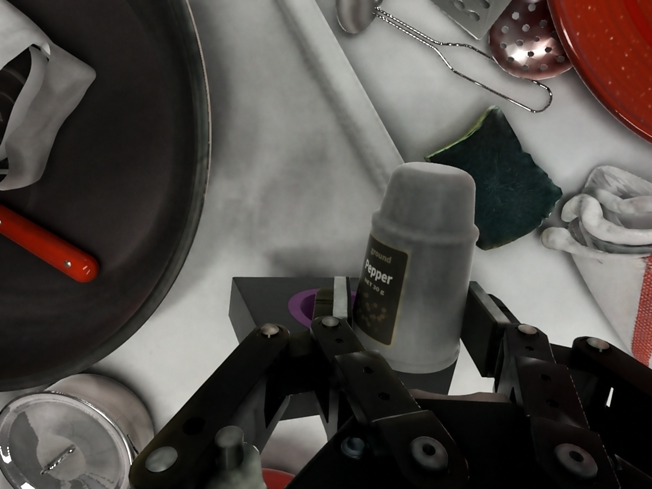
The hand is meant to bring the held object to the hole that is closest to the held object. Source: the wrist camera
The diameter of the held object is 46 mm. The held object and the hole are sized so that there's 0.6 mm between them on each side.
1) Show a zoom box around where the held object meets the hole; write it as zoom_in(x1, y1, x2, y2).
zoom_in(190, 89, 590, 489)
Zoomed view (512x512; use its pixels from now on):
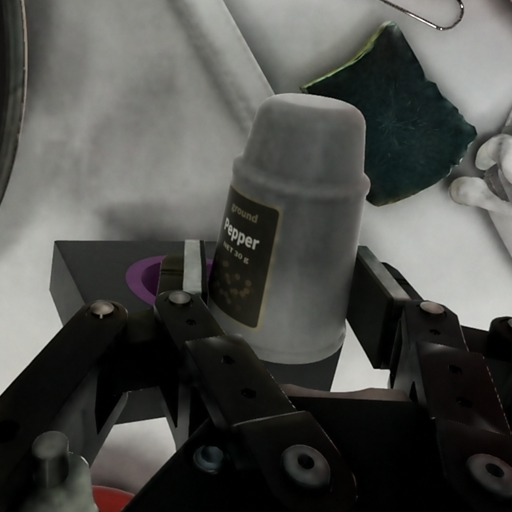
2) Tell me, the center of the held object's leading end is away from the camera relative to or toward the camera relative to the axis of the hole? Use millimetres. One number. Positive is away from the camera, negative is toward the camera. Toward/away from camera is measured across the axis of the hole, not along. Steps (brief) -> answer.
Leading end at (271, 316), hole at (202, 285)
Gap along the axis ≈ 5.7 mm
Pushed straight in, it lands at (268, 331)
Its miss has a component of 30.3 px toward the camera
Scale that way ≈ 1.21 px/mm
Offset = 30.3 / 1.21 = 25.0 mm
So: -25.0
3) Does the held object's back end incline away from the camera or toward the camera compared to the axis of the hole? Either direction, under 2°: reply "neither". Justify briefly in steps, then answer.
If it were straight, the held object would be seen about 65° from end-on
It's seen about 56° from end-on
Its back end leans 65 - 56 = 9° toward the camera, so its leading end points away from the camera
So: Toward
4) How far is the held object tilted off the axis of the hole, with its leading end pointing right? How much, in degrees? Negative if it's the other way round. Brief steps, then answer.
Leading end at (271, 316)
50 mm back along its center line: (299, 172)
If it were straight, that would be at (305, 167)
The difference has a component of 7.0 px left
At about 3.48 px/mm, that's 7.0 / 3.48 = 2.0 mm
Its back end leans asin(2.0 / 50) = 2° that way, so its leading end points right
So: 2
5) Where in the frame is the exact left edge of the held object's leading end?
(202, 302)
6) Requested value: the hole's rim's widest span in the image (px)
124 px
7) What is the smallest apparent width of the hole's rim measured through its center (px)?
50 px
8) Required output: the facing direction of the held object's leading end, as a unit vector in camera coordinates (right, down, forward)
[-0.09, 0.92, 0.38]
